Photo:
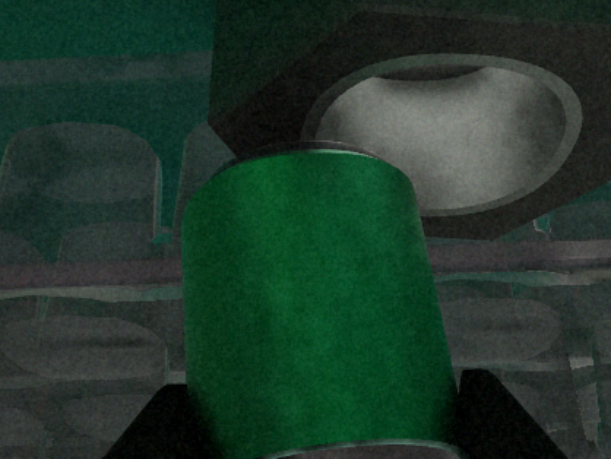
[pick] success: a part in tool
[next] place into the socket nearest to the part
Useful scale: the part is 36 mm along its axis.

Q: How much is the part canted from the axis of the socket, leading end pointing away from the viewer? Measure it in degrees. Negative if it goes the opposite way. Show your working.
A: If it were straight, the part would be seen about 60° from end-on
It's seen about 59° from end-on
Its rear end leans 60 - 59 = 1° toward the viewer, so its leading end points away from the viewer
Answer: 1

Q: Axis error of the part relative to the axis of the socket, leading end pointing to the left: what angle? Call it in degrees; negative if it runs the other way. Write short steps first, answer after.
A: Leading end at (294, 192)
30 mm back along its center line: (324, 439)
If it were straight, that would be at (292, 444)
The difference has a component of 32.7 px to the right
At about 9.55 px/mm, that's 32.7 / 9.55 = 3.4 mm
Its rear end leans asin(3.4 / 30) = 7° that way, so its leading end points to the left
Answer: 7

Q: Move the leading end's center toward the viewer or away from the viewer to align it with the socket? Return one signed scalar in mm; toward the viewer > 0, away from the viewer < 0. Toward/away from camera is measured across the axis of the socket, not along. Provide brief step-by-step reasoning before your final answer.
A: Leading end at (294, 192), socket at (437, 144)
Gap along the axis ≈ 3.4 mm
Pushed straight in, it lands at (294, 169)
Its miss has a component of 19.1 px away from the viewer
Scale that way ≈ 4.27 px/mm
Offset = 19.1 / 4.27 = 4.5 mm
Answer: 4.5

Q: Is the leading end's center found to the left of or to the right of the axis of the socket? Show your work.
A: Leading end at (294, 192), socket at (437, 144)
Gap along the axis ≈ 3.4 mm
Pushed straight in, it lands at (294, 169)
Its miss has a component of 143.4 px to the left
Scale that way ≈ 8.09 px/mm
Offset = 143.4 / 8.09 = 17.7 mm
Answer: left
